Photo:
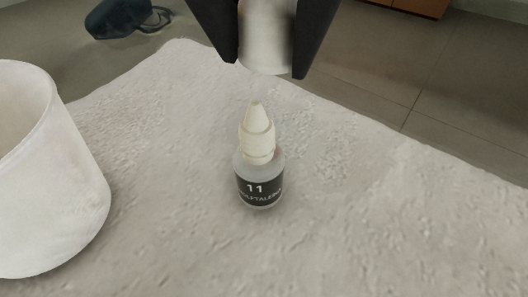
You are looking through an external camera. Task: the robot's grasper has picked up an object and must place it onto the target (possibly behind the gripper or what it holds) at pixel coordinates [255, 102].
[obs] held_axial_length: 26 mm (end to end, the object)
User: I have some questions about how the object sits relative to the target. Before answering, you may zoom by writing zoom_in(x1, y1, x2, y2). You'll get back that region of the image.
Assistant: zoom_in(210, 0, 360, 150)
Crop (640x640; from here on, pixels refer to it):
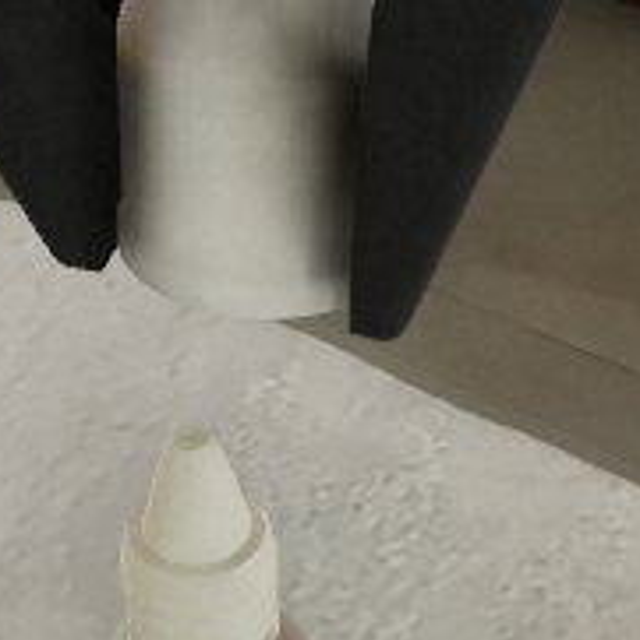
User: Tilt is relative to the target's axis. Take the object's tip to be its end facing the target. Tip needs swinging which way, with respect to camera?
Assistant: Away from the camera.
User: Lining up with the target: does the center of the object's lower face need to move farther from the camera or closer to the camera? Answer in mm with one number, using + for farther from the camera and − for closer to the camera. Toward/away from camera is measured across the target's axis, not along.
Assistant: -5.8
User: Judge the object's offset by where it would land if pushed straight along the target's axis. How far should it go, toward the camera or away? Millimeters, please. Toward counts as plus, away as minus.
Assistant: +5.8 mm
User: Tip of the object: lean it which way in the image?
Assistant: Right
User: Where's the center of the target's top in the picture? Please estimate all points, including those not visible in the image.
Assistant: (191, 437)
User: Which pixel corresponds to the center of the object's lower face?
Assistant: (255, 249)
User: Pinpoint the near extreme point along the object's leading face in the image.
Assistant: (258, 321)
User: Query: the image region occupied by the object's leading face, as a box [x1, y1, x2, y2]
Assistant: [118, 189, 391, 321]
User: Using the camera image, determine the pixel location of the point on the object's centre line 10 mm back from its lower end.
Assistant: (264, 103)
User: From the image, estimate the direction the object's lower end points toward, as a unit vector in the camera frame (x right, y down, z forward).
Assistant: [-0.04, 0.69, 0.73]
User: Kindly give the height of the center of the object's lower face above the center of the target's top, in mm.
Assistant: 12.4
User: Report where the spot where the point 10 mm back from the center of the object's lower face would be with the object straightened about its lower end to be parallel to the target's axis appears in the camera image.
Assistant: (260, 107)
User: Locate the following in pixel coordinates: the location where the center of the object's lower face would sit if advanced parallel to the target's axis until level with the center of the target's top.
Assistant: (251, 390)
